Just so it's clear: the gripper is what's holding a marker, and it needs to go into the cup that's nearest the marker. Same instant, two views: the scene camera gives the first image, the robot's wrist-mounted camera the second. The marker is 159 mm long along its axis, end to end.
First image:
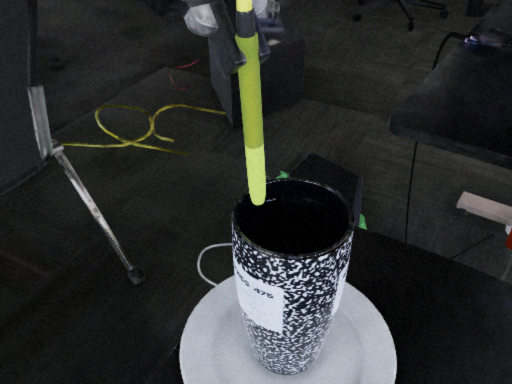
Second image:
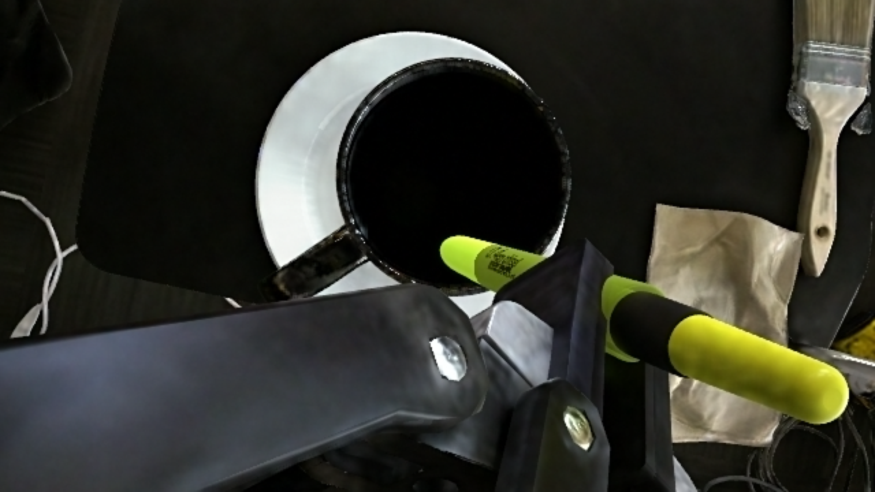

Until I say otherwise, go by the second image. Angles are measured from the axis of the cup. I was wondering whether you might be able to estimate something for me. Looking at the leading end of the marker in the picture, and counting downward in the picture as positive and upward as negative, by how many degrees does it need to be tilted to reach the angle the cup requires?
+2°
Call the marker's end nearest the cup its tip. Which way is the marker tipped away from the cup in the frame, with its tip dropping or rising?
rising
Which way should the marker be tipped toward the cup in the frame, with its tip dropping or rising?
dropping
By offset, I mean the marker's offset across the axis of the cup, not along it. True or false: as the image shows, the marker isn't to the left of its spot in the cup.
False
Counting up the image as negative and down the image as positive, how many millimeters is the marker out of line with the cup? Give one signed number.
+25.7 mm
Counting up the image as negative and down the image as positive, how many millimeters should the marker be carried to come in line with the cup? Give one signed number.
-25.7 mm
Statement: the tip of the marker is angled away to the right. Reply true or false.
false
